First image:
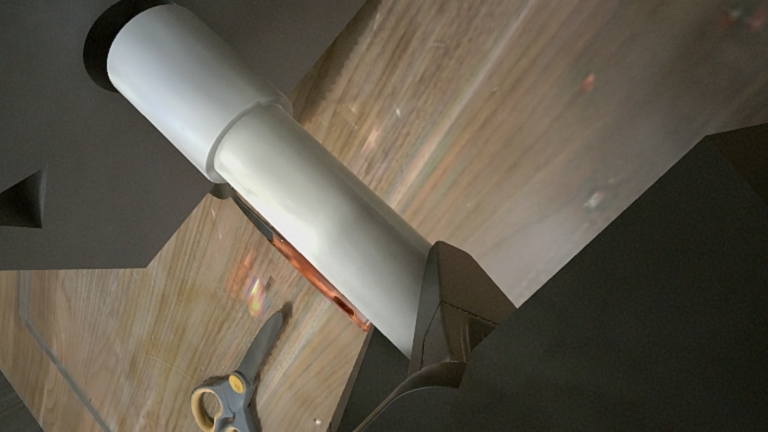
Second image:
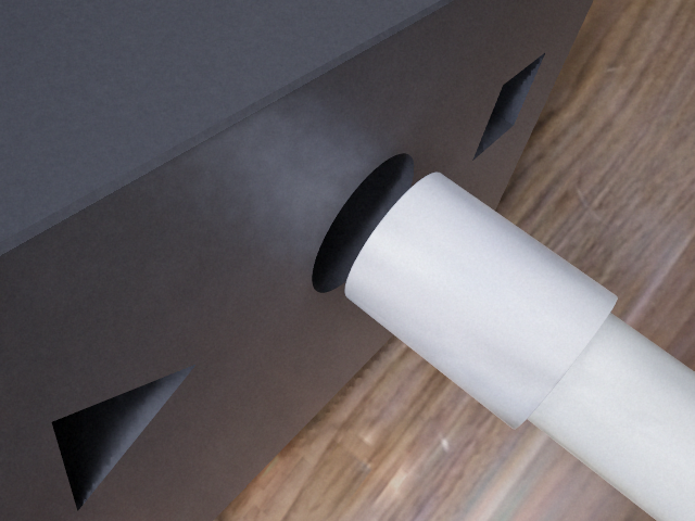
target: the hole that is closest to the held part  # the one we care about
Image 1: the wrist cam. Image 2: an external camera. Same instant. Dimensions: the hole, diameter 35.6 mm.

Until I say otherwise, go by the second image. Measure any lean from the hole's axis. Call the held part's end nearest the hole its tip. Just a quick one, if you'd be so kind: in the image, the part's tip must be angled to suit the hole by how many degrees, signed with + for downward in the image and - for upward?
+3°
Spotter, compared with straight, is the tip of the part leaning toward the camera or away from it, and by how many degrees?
Toward the camera, 3°
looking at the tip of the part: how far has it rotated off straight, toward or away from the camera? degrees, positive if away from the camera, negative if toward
-3°
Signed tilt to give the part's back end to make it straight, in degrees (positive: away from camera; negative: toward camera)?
-3°
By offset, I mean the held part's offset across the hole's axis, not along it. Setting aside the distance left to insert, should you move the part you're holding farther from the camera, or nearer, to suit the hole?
Nearer
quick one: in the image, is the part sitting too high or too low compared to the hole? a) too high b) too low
a
